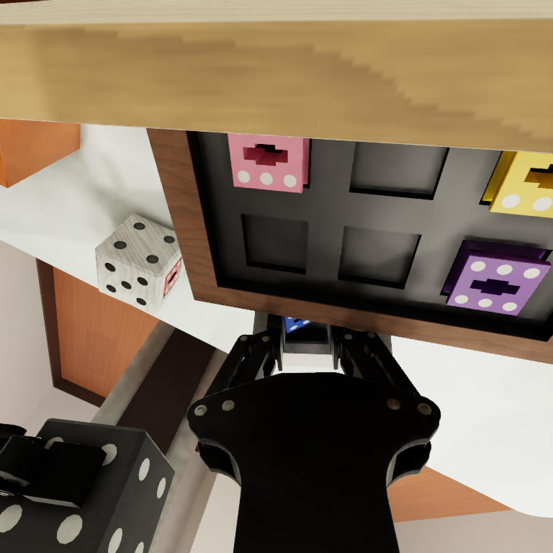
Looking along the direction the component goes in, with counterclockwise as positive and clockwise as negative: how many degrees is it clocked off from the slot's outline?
29°
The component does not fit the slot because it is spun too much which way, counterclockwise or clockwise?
counterclockwise
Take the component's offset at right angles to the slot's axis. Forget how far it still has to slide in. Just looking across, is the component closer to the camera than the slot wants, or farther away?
farther away
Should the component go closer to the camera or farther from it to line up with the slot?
Closer
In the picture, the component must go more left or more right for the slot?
More left
